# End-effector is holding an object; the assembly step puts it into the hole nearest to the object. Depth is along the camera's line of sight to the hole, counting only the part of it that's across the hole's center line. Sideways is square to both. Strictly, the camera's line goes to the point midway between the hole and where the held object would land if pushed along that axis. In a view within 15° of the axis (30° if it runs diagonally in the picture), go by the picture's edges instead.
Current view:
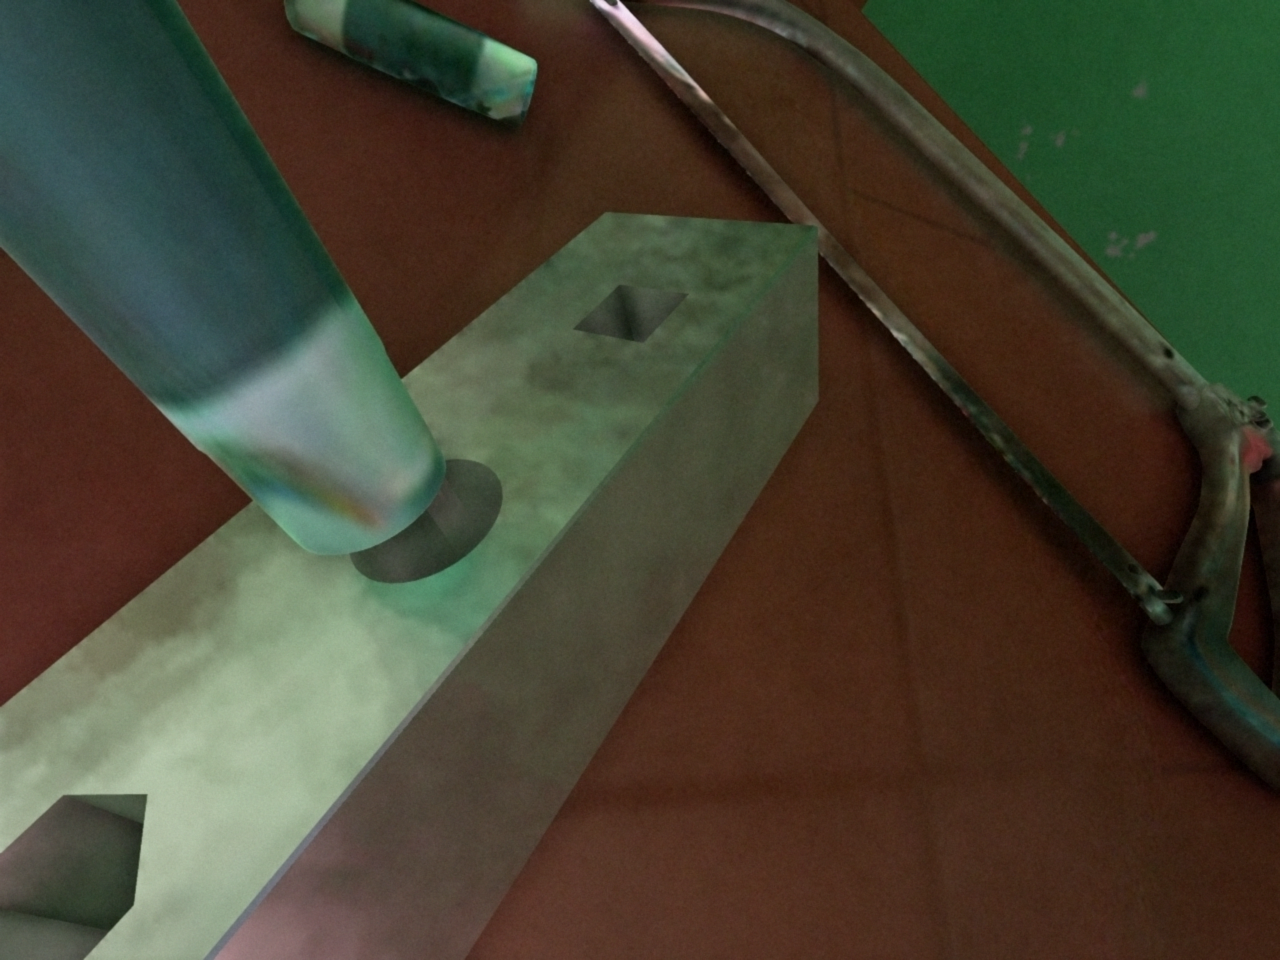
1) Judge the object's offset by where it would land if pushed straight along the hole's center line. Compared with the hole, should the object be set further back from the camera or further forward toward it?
Further back
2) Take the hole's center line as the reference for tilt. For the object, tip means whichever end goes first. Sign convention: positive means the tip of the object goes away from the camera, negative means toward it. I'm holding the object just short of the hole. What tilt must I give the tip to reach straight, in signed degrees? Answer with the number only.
3
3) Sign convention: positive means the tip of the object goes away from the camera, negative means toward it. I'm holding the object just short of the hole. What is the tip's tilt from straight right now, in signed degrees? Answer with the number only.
-3
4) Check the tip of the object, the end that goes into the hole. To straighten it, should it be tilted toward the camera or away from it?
Away from it
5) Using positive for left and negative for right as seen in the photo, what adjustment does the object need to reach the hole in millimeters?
-3.8 mm
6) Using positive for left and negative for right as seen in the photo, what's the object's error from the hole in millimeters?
+3.8 mm
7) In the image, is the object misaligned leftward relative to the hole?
Yes
